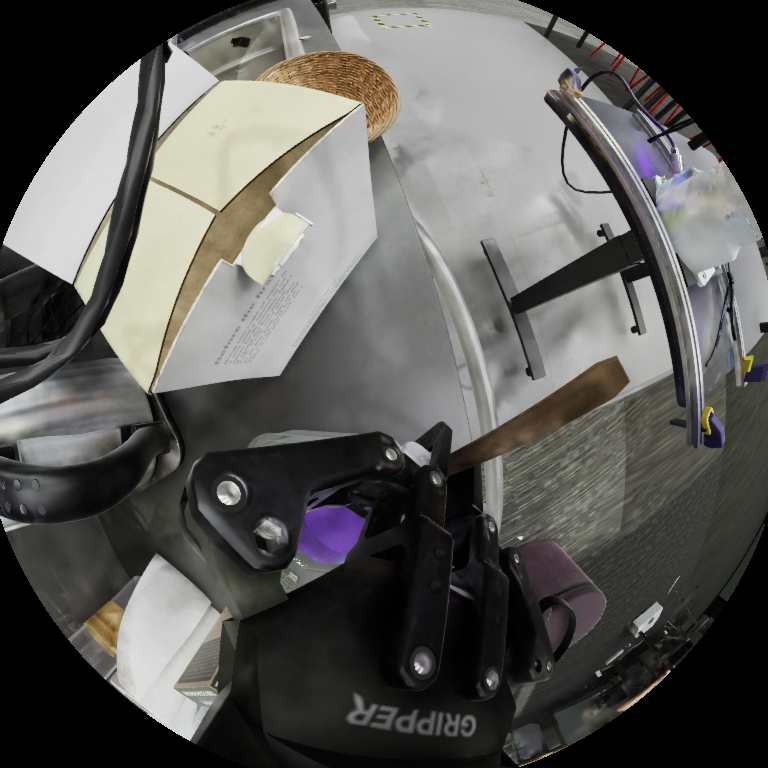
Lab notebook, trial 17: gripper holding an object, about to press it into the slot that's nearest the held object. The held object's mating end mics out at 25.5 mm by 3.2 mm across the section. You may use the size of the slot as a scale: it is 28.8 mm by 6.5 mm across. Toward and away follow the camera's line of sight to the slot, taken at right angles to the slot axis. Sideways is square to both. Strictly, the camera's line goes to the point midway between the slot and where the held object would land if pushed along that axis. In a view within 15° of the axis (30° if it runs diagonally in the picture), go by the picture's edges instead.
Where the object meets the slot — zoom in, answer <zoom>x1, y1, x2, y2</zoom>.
<zoom>300, 450, 400, 550</zoom>
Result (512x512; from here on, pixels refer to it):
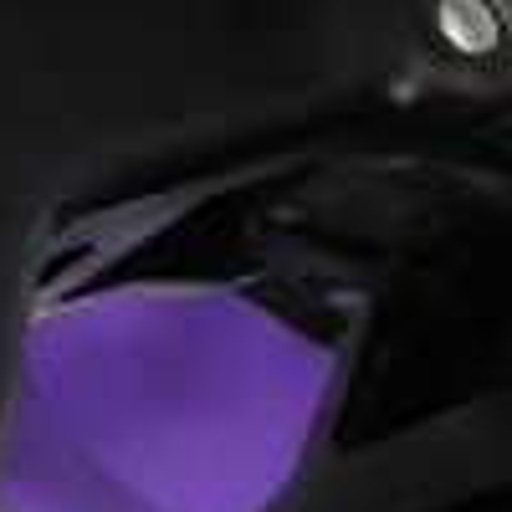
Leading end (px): (292, 264)
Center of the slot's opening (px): (258, 281)
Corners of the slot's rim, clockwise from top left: (177, 203), (358, 320), (340, 358), (155, 239)
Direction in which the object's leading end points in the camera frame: [-0.59, 0.50, 0.64]
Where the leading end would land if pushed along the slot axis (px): (284, 271)
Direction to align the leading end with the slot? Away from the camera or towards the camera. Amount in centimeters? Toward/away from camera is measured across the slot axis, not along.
Towards, 0.4 cm
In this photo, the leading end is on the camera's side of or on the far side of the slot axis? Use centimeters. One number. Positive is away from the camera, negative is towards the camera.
0.4
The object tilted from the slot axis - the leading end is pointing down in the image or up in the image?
Up
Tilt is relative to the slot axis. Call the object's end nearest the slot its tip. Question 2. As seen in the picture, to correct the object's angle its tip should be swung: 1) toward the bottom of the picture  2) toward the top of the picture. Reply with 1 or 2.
1
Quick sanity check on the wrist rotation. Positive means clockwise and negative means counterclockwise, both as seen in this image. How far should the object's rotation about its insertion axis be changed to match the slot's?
-10°
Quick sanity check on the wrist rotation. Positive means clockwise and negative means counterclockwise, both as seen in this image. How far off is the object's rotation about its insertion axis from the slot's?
10°
